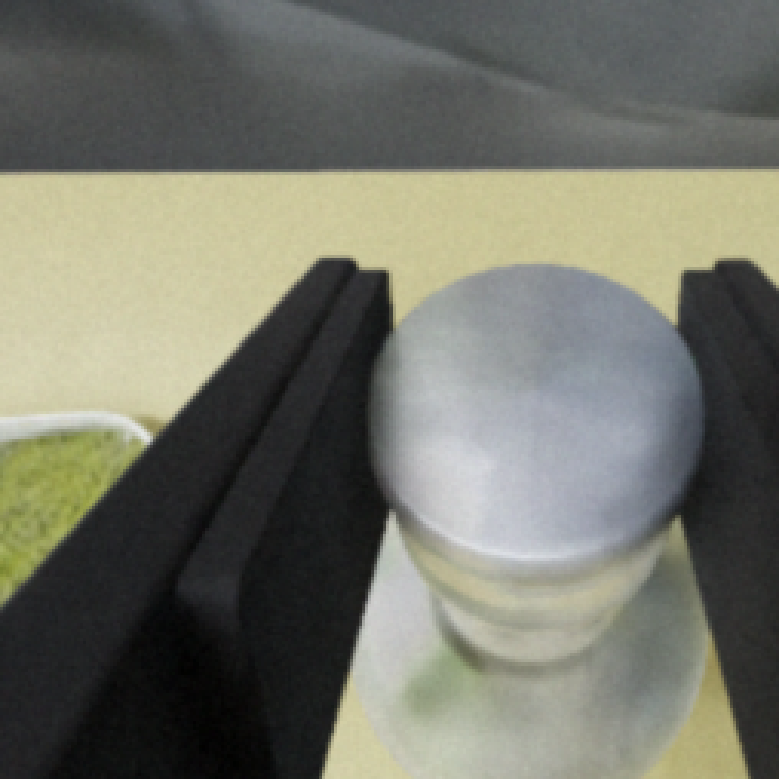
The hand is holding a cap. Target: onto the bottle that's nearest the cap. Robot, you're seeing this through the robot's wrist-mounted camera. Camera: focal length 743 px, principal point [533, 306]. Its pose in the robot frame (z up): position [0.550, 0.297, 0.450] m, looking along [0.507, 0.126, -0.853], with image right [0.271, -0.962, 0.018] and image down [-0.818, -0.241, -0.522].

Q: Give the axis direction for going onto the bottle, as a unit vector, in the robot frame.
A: [0.00, 0.00, -1.00]
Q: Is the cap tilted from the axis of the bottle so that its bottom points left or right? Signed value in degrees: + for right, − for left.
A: 1
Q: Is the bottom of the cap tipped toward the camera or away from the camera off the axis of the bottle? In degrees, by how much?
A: 4 deg toward
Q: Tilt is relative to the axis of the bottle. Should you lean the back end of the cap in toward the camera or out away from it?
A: toward
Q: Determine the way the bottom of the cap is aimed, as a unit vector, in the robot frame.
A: [-0.07, -0.03, -1.00]
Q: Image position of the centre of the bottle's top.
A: [535, 507]
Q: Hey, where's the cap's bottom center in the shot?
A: [534, 492]
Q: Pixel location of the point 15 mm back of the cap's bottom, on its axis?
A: [535, 429]
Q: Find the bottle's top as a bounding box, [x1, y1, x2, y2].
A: [413, 397, 654, 639]
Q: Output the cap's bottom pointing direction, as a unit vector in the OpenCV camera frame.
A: [-0.01, 0.58, 0.81]
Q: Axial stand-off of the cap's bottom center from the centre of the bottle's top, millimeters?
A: 4.5 mm
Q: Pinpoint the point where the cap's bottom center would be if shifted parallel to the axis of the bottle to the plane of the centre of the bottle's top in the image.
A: [533, 505]
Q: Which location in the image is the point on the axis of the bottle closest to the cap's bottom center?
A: [536, 495]
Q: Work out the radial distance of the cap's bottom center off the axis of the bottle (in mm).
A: 0.4
